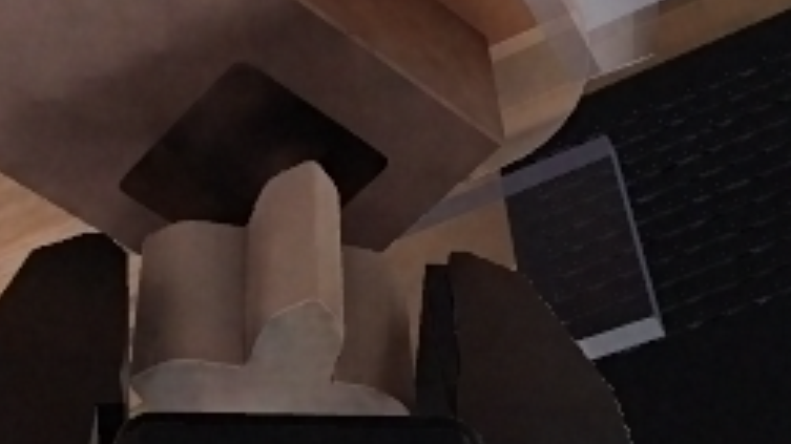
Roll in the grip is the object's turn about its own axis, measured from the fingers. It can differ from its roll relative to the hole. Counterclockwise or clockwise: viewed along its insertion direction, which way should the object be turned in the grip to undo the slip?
It should be turned clockwise in the grip.
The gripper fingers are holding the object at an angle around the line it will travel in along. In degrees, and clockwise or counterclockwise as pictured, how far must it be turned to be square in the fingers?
33 degrees, clockwise
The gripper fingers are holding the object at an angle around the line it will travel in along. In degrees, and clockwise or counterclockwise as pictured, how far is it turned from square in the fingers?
33 degrees, counterclockwise
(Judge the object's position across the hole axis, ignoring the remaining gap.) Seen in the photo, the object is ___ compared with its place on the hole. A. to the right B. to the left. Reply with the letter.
A
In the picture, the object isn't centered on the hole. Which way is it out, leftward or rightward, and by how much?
Rightward, 3.1 mm
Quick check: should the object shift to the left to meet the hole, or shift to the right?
It should shift to the left.
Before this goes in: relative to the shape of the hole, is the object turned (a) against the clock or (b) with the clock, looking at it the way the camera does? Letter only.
b
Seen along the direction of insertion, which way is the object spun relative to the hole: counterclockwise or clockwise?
It's spun clockwise.
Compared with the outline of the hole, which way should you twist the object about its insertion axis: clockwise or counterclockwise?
Twist it counterclockwise.
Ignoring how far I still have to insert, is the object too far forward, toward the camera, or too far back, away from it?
It's too far back.
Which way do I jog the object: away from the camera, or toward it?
toward
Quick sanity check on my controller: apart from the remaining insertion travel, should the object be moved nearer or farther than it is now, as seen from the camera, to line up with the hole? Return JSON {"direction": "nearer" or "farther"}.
{"direction": "nearer"}
